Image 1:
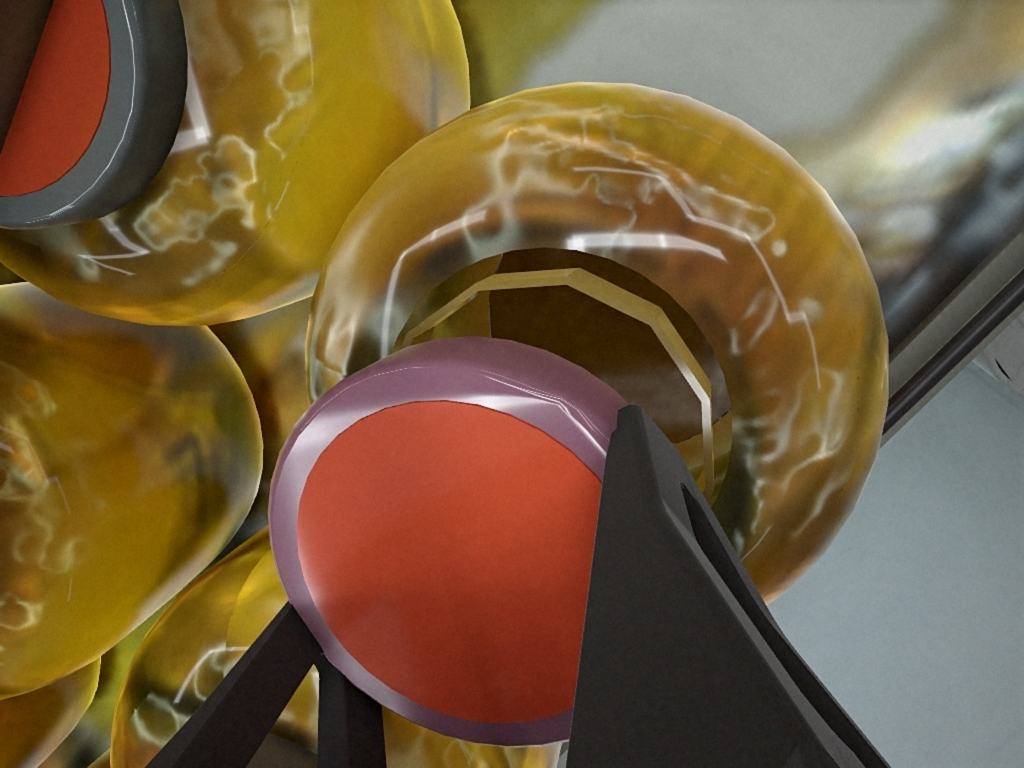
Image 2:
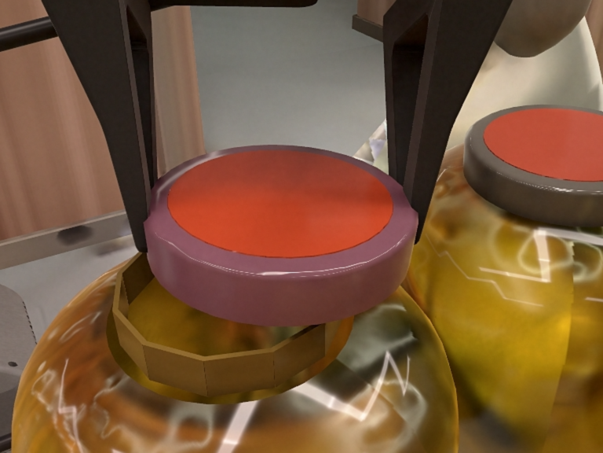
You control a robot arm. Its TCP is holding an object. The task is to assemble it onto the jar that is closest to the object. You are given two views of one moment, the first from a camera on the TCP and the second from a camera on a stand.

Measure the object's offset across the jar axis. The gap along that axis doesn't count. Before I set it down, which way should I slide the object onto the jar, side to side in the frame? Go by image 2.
Left
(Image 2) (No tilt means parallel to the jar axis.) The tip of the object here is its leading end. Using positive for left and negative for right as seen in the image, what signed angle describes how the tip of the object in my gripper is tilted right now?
3.4°
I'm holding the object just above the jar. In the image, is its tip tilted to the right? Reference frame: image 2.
No
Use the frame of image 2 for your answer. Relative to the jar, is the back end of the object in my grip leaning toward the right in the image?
Yes
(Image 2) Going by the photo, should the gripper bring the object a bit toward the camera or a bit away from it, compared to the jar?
A bit toward the camera, 8.0 mm.
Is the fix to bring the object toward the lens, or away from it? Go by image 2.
Toward the lens, 8.0 mm.
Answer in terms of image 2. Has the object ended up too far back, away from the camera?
Yes
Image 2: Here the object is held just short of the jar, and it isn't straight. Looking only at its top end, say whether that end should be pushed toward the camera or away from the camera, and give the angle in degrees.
Toward the camera, 1.6°
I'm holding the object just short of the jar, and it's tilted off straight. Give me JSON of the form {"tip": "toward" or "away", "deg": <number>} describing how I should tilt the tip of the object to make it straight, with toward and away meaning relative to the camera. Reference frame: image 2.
{"tip": "away", "deg": 1.6}
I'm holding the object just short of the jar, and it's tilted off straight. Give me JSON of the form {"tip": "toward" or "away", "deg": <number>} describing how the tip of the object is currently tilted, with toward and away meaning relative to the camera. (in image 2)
{"tip": "toward", "deg": 1.6}
